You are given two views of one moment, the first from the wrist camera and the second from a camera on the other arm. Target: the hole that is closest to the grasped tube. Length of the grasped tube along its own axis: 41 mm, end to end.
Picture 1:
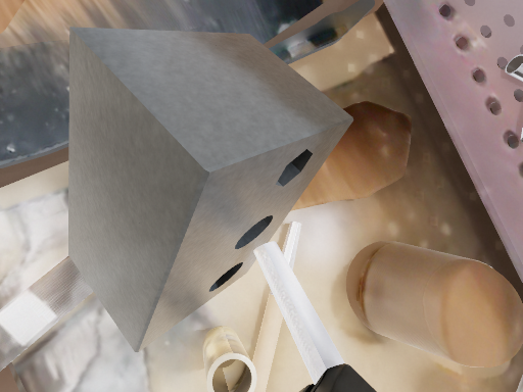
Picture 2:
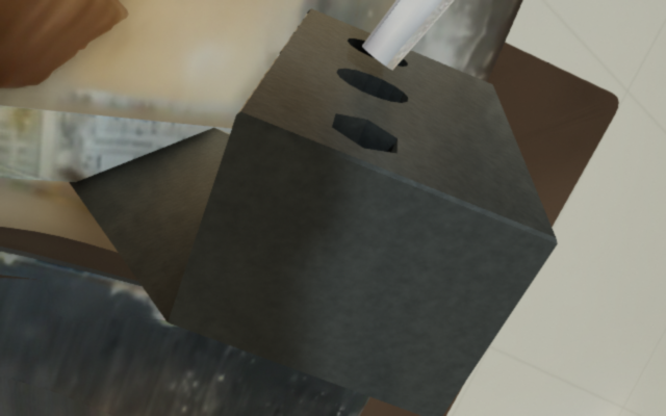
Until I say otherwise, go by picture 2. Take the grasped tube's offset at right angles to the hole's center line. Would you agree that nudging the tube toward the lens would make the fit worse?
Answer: No
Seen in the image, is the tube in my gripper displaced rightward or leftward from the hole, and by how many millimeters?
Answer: Leftward, 1.1 mm
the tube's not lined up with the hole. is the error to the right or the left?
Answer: to the left
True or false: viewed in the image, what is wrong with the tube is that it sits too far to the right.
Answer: False
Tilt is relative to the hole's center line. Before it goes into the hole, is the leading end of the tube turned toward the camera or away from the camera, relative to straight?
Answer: toward
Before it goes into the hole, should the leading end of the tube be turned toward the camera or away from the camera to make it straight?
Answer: away
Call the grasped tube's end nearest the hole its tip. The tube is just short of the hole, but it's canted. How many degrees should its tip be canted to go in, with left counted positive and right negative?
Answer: -16°
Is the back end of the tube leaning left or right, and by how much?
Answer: Right, 16°
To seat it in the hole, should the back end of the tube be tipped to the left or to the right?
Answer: left
